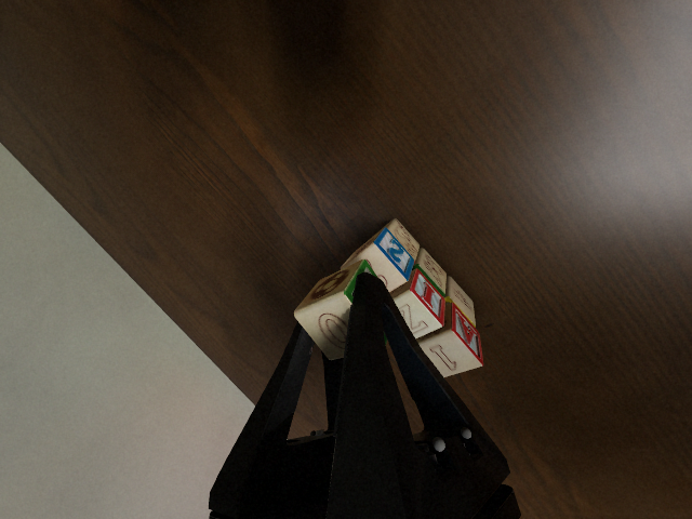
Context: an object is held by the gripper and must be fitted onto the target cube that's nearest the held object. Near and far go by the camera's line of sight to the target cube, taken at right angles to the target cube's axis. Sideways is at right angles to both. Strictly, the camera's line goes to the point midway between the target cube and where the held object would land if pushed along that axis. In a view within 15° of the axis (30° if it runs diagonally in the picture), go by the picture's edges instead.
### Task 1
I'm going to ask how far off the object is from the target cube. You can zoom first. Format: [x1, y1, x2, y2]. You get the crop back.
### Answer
[310, 220, 450, 360]
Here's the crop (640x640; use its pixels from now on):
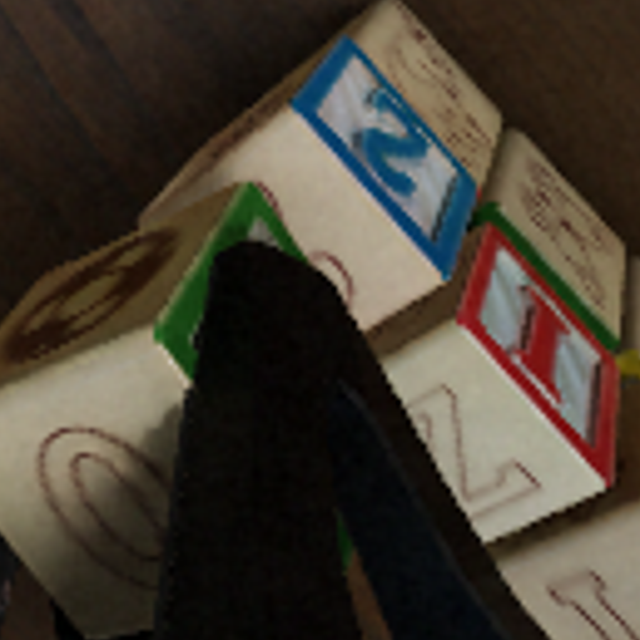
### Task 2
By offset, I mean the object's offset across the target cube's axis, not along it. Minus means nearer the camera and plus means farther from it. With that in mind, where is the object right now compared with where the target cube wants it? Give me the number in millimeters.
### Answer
+1.2 mm
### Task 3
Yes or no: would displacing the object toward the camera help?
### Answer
Yes
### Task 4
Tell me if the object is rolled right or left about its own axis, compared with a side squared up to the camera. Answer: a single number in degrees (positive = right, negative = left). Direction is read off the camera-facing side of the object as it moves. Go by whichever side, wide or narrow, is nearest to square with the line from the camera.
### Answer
33
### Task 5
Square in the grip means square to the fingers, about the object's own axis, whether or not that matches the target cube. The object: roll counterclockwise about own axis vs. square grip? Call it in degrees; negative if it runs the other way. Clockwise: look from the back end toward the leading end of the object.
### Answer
-2
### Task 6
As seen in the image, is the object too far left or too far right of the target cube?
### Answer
Too far left
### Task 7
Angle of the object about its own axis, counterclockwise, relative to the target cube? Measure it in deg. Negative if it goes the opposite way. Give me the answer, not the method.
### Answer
-10
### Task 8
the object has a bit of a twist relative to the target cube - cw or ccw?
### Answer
cw
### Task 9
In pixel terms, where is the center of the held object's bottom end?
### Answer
[215, 328]
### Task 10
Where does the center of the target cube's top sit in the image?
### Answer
[281, 255]
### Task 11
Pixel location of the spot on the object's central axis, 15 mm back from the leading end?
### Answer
[172, 409]
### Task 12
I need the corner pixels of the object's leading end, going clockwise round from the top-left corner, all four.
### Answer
[45, 271], [250, 171], [398, 388], [185, 459]
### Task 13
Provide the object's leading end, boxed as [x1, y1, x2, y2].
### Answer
[45, 171, 398, 459]
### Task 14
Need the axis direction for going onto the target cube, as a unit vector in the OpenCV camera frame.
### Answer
[0.37, -0.41, 0.83]
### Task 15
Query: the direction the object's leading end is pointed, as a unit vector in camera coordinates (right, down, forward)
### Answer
[0.34, -0.45, 0.83]
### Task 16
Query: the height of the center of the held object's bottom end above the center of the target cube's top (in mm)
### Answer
18.7
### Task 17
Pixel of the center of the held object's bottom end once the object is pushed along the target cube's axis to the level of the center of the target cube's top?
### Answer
[263, 253]
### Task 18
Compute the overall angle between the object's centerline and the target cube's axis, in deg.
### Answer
3
